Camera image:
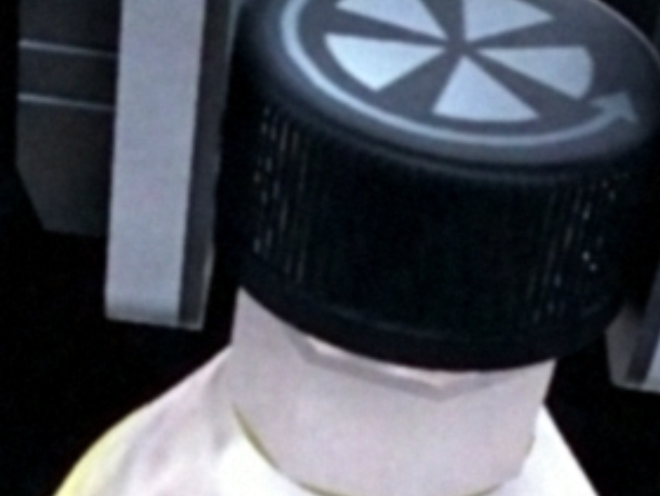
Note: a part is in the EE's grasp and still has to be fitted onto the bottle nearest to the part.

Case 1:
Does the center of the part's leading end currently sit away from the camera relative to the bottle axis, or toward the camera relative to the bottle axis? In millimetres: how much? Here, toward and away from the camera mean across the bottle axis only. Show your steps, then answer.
Leading end at (421,238), bottle at (412,277)
Gap along the axis ≈ 4.2 mm
Pushed straight on, it lands at (412,279)
Its miss has a component of 1.8 px toward the camera
Scale that way ≈ 8.79 px/mm
Offset = 1.8 / 8.79 = 0.2 mm
Answer: Toward, 0.2 mm
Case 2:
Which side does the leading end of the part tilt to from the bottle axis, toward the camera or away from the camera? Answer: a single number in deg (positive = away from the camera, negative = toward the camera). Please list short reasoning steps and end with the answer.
If it were straight, the part would be seen about 50° from end-on
It's seen about 56° from end-on
Its back end leans 56 - 50 = 6° away from the camera, so its leading end points toward the camera
Answer: -6
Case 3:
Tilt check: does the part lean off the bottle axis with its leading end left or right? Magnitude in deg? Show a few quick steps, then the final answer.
Leading end at (421,238)
10 mm back along its center line: (444,123)
If it were straight, that would be at (445,132)
The difference has a component of 2.4 px left
At about 14.17 px/mm, that's 2.4 / 14.17 = 0.2 mm
Its back end leans asin(0.2 / 10) = 1° that way, so its leading end points right
Answer: Right, 1°
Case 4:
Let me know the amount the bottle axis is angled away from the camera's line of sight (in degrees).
48°
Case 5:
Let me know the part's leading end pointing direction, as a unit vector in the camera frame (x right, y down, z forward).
[-0.17, 0.77, 0.62]
